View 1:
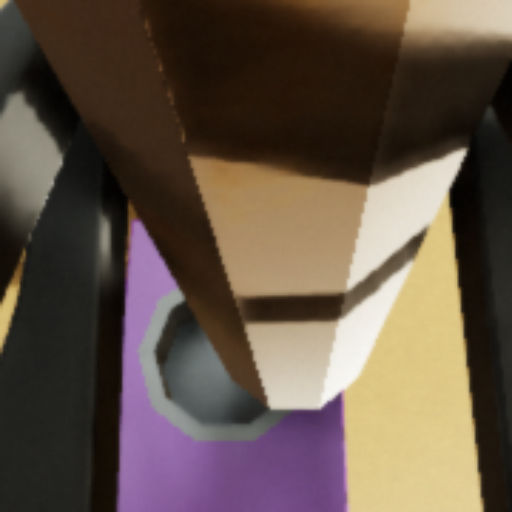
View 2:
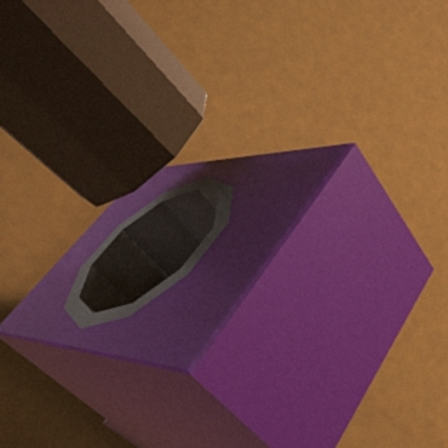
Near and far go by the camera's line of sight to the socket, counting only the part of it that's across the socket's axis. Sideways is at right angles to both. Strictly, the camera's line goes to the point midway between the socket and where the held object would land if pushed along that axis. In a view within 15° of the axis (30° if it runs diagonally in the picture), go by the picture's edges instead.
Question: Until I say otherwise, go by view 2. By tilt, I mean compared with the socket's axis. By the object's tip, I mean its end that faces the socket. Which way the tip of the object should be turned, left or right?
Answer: It should be turned to the left.
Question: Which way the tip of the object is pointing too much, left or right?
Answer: It points too much to the right.
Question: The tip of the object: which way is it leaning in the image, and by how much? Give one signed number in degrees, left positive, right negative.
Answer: -4°
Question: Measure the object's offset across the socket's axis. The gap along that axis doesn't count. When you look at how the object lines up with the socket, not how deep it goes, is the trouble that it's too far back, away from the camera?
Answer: Yes
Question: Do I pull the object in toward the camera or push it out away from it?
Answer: Pull it in toward the camera, 7.8 mm.
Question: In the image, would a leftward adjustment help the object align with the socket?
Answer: Yes
